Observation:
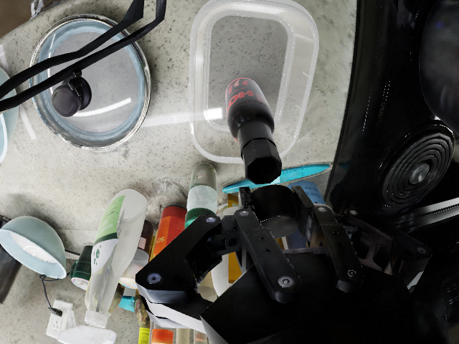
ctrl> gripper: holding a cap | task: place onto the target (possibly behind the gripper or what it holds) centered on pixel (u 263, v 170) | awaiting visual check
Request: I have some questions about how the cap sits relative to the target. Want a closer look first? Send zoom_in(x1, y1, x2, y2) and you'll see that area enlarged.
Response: zoom_in(210, 140, 350, 280)
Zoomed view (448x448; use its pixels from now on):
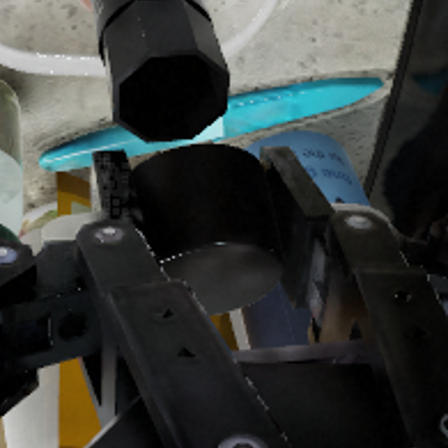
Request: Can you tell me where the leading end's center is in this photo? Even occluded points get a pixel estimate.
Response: (191, 189)
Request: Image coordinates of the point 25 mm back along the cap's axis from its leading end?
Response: (207, 283)
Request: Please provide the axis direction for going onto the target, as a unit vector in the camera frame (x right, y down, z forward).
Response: [-0.04, -0.63, 0.77]
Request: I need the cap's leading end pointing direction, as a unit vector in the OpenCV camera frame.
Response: [-0.03, -0.73, 0.68]
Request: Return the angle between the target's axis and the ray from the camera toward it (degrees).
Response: 40°
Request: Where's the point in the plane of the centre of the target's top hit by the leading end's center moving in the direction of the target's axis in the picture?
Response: (181, 146)
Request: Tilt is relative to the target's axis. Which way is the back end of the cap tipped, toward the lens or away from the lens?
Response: Away from the lens
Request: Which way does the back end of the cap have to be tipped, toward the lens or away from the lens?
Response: Toward the lens
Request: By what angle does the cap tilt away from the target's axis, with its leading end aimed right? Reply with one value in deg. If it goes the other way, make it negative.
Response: +3
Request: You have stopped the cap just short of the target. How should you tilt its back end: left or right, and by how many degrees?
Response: Right, 3°
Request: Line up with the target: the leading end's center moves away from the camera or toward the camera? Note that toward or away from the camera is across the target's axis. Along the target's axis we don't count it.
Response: toward
